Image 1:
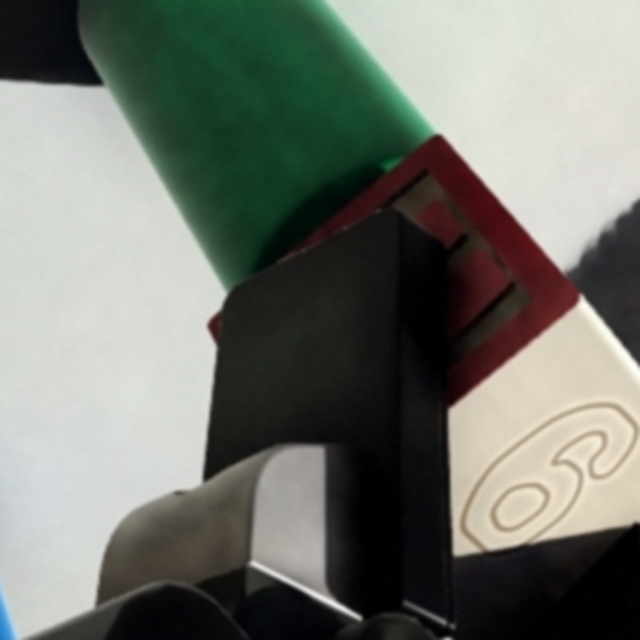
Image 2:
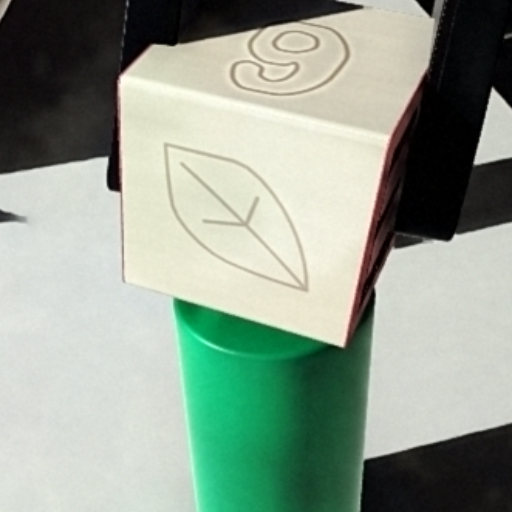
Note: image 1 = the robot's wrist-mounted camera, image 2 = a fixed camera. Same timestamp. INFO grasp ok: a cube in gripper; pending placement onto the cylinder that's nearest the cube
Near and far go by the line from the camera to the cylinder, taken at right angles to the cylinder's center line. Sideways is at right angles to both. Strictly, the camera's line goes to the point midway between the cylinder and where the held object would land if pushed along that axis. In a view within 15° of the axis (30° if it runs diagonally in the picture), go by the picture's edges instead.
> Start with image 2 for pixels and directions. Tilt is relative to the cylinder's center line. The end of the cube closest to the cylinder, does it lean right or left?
It leans left.
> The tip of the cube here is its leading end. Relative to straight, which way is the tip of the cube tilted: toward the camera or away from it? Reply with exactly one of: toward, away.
away
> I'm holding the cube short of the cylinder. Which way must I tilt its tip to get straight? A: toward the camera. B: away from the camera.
A
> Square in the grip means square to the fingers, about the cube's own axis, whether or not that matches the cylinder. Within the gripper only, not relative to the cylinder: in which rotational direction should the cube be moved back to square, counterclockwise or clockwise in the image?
Counterclockwise
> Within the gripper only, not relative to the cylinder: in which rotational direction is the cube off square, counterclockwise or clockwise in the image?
Clockwise
